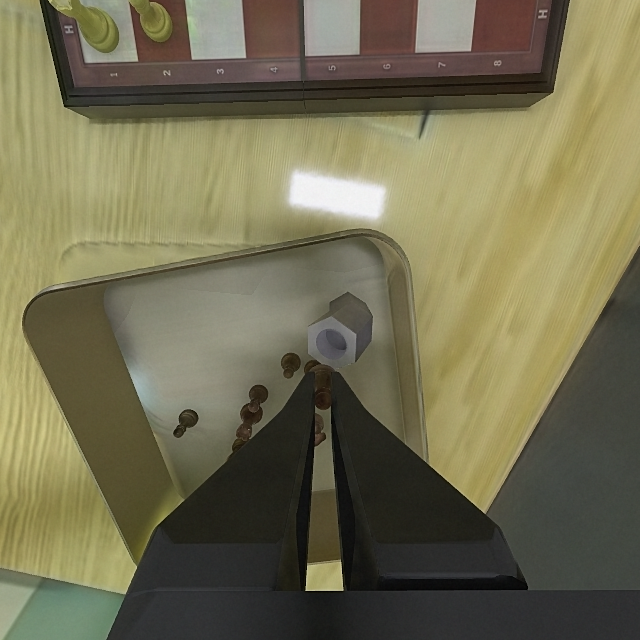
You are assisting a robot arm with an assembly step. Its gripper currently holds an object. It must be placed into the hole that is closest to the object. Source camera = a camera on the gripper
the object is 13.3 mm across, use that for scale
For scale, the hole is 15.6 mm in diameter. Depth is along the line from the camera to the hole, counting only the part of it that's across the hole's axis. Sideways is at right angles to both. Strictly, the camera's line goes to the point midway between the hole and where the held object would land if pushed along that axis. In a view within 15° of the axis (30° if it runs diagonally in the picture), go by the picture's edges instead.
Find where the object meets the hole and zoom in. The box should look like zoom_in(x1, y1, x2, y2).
zoom_in(270, 290, 410, 430)
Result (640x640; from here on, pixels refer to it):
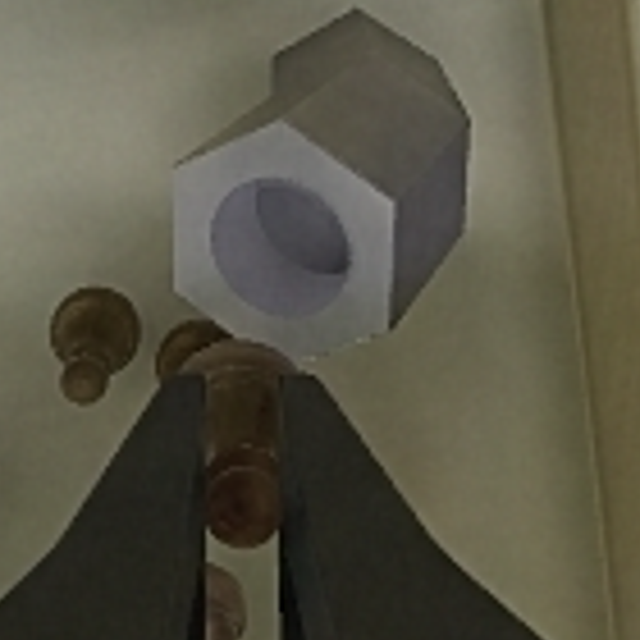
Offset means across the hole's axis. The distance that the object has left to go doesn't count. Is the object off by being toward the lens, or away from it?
Away from the lens, 5.1 mm.
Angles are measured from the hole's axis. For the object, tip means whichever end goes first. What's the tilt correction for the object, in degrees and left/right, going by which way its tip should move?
19° right
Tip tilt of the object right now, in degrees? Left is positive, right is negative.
+19°
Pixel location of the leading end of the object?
[240, 400]
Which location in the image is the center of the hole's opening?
[278, 248]
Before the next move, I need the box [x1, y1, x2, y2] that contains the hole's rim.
[210, 177, 350, 318]
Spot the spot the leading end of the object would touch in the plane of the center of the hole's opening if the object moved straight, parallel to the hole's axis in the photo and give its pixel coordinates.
[302, 328]
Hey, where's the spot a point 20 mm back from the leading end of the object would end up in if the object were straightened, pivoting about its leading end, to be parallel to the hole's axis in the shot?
[143, 512]
